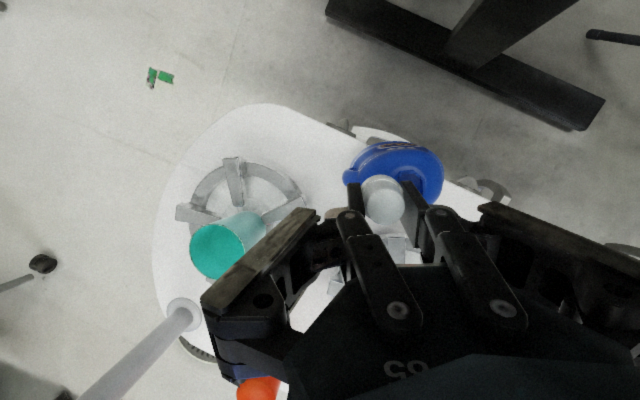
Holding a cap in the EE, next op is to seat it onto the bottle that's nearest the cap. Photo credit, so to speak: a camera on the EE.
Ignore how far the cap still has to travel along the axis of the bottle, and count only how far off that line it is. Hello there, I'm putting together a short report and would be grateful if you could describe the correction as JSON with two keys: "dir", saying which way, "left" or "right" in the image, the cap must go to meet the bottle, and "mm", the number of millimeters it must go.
{"dir": "right", "mm": 17.6}

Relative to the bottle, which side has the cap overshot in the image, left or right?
Left

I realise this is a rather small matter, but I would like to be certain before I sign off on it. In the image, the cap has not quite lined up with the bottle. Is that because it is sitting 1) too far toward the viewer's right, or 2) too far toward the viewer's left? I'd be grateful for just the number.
2

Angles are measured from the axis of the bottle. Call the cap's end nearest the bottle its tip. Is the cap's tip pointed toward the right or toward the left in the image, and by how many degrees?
Toward the left, 5°

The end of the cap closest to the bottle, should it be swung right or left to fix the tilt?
It should be swung right.

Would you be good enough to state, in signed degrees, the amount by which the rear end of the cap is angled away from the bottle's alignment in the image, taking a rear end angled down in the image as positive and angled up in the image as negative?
+4°

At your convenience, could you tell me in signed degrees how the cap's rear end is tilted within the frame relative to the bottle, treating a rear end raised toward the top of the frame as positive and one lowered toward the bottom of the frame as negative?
-4°

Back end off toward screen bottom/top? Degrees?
Toward screen bottom, 4°

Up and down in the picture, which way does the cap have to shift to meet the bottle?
Up
